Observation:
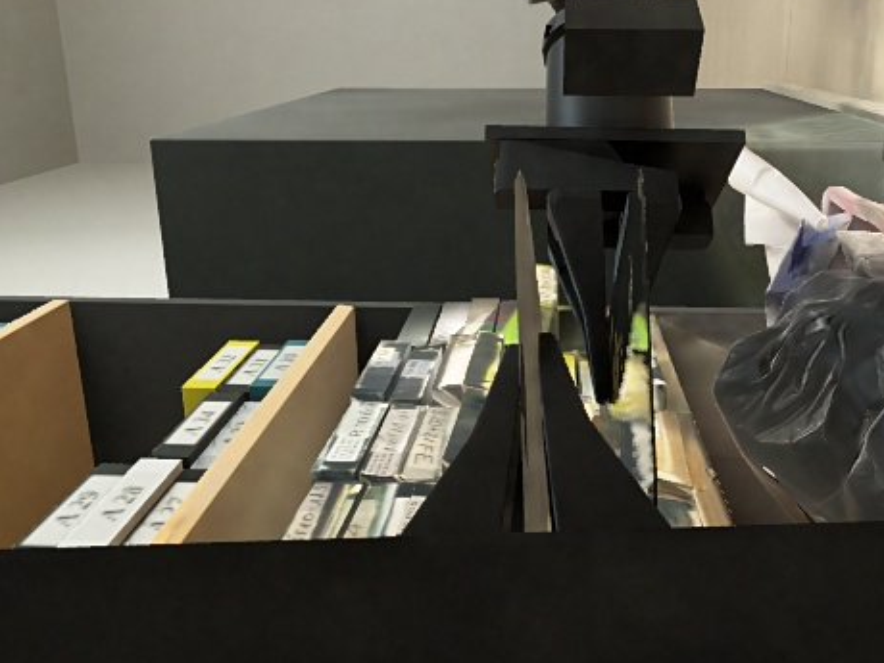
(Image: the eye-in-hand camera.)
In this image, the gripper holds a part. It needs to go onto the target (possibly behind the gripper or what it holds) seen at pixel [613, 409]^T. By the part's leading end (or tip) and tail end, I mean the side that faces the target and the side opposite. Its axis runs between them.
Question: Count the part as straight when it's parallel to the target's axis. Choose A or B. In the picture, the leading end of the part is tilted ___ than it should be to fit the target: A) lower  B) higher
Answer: B
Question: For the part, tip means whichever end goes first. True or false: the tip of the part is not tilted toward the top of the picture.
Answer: False
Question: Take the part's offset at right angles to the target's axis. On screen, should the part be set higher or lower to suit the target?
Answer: lower
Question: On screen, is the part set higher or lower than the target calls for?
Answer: higher
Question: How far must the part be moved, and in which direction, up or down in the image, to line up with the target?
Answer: 3.6 mm down
